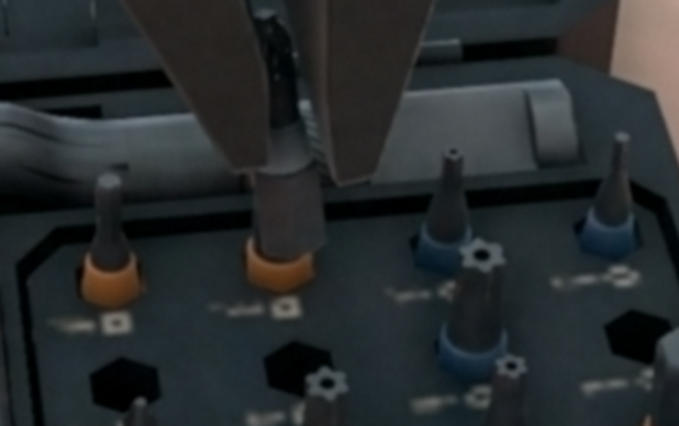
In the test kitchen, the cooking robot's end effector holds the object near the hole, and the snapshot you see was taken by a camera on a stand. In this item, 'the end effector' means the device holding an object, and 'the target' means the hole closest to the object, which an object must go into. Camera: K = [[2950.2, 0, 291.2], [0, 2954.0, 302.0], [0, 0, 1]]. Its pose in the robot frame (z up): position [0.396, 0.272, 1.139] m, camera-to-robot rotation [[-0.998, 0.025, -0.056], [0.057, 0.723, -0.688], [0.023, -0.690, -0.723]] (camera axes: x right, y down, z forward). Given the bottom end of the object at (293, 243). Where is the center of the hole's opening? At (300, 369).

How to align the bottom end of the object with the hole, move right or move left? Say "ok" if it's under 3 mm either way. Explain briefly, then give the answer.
Lower end at (293, 243), hole at (300, 369)
Gap along the axis ≈ 15.2 mm
Pushed straight in, it lands at (289, 347)
Its miss has a component of 10.9 px left
Scale that way ≈ 9.73 px/mm
Offset = 10.9 / 9.73 = 1.1 mm
Final answer: ok

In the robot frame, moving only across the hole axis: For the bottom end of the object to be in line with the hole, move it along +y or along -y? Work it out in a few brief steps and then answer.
Move right ≈ 1.1 mm, along [-1.00, 0.08, 0.00]
Move to the far side ≈ -3.0 mm, along [-0.08, -1.00, 0.00]
y: 1.1 × 0.08 + -3.0 × -1.0 = 3.1 mm
Final answer: +y

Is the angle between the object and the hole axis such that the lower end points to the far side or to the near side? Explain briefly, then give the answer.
Lower end at (293, 243)
20 mm back along its center line: (270, 65)
If it were straight, that would be at (298, 94)
The difference has a component of 33.2 px to the far side
At about 7.06 px/mm, that's 33.2 / 7.06 = 4.7 mm
Its tail end leans asin(4.7 / 20) = 14° that way, so its lower end points to the near side
Final answer: Near side

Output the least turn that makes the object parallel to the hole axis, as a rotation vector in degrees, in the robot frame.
[-14, -7, 0]

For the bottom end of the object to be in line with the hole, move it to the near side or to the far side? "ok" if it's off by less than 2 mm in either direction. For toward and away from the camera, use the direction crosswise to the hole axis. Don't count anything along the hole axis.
Near side

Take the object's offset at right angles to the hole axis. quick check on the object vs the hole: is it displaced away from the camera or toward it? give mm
away from the camera, 3.0 mm

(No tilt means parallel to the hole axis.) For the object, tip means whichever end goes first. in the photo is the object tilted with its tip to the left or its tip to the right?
right

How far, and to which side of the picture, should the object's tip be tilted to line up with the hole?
8° to the left

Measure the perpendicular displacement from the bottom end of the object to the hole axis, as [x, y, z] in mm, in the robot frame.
[-0.9, 3.1, 0.0]

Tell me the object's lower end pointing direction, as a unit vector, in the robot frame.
[-0.12, 0.25, -0.96]

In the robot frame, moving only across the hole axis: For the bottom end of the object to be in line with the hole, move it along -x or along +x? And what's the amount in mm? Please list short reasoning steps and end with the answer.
Move right ≈ 1.1 mm, along [-1.00, 0.08, 0.00]
Move to the far side ≈ -3.0 mm, along [-0.08, -1.00, 0.00]
x: 1.1 × -1.0 + -3.0 × -0.08 = -0.9 mm
Final answer: -x, 0.9 mm

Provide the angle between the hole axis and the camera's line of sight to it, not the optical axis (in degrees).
42°

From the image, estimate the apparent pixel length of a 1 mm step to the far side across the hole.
7.2

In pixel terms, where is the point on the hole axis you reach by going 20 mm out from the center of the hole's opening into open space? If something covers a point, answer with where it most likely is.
(305, 230)

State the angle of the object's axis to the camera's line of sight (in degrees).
59°

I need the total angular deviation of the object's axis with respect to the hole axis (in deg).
16°
